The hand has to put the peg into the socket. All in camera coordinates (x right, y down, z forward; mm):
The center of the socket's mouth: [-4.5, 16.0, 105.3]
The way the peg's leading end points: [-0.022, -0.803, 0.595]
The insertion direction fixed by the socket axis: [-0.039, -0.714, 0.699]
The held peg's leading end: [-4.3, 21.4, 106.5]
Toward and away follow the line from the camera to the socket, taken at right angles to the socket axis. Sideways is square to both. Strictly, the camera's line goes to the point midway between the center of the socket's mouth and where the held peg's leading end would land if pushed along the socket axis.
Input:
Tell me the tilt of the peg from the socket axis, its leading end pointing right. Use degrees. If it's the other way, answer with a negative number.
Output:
0.8
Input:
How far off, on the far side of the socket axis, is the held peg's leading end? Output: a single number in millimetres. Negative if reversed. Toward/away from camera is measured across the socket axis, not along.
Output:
4.6
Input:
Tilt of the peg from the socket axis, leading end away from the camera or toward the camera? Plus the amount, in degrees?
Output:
7.9° toward
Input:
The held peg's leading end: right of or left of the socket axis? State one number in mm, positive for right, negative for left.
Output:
0.2
